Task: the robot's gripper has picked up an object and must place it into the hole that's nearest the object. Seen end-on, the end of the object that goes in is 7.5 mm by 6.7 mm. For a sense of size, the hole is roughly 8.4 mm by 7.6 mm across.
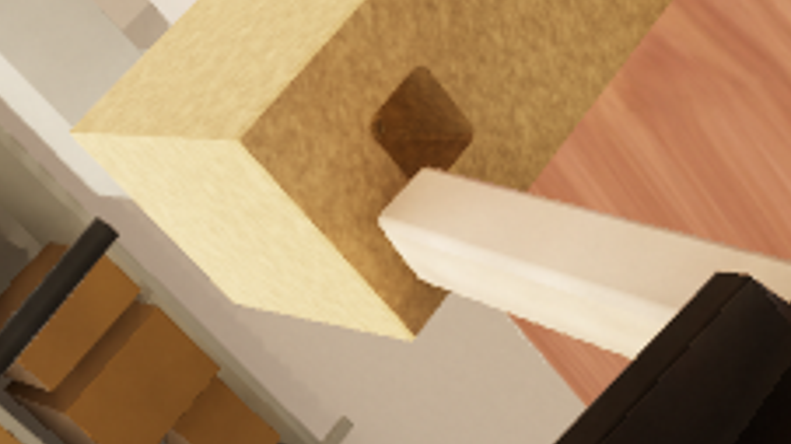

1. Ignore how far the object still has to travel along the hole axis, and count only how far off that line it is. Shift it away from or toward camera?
Away
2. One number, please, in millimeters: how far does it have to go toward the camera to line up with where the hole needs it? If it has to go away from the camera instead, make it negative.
-1 mm
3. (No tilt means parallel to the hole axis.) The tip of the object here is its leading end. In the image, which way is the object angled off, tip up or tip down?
Tip up
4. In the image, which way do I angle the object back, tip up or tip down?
Tip down
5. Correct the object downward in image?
No
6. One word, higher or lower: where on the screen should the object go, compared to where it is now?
higher
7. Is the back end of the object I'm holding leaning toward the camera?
Yes.
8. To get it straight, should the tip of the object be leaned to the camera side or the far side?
Lean it 2.0° to the camera side.
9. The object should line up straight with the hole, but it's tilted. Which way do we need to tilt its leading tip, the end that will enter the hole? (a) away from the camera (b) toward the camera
b
